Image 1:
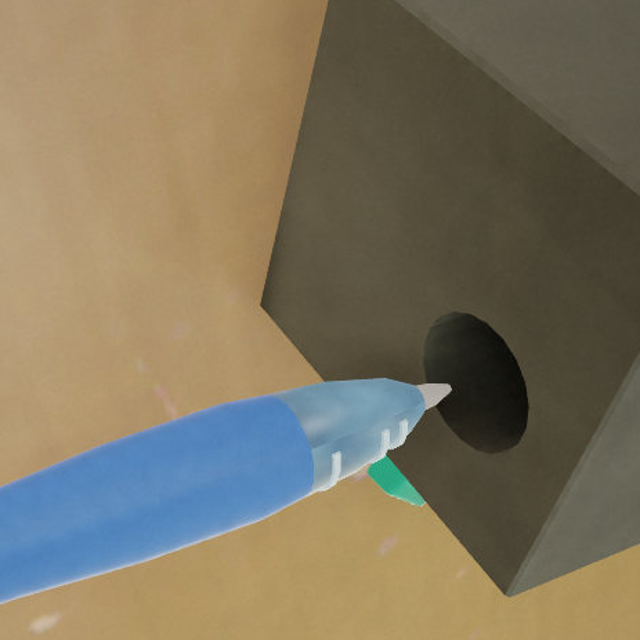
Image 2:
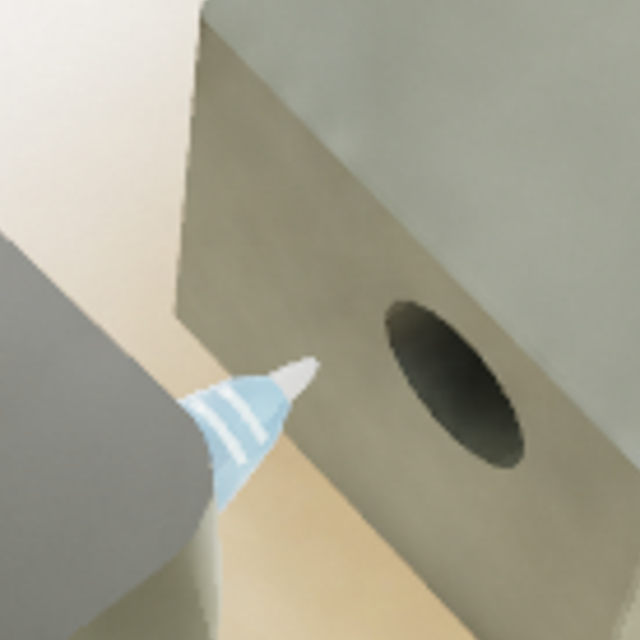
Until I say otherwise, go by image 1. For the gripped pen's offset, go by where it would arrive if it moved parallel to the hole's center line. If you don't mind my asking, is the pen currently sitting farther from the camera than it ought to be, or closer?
closer
